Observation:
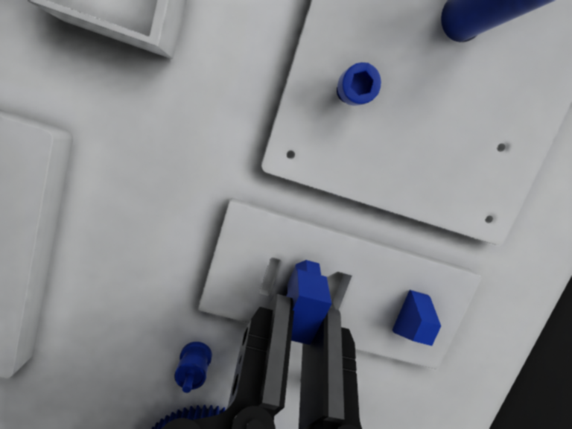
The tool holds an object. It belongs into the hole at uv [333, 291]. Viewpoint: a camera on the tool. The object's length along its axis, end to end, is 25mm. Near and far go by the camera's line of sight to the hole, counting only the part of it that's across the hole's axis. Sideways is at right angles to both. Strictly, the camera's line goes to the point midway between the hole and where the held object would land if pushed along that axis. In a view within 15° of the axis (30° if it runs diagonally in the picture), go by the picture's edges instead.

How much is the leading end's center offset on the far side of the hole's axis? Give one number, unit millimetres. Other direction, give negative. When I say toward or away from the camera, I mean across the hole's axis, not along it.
-13
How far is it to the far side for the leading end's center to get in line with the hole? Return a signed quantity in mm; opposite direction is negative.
13
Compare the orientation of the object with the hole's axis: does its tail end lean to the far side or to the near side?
far side
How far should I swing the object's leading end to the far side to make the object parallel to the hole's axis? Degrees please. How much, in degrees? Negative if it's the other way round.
11
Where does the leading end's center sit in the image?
[301, 277]
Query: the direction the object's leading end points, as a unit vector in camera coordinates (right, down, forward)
[-0.01, -0.45, 0.89]
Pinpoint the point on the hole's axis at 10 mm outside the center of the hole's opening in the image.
[338, 303]
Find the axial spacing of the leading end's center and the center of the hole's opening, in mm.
3
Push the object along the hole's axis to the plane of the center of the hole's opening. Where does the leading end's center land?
[301, 274]
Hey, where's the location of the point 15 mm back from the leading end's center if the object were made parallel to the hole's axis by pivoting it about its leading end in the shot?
[306, 293]
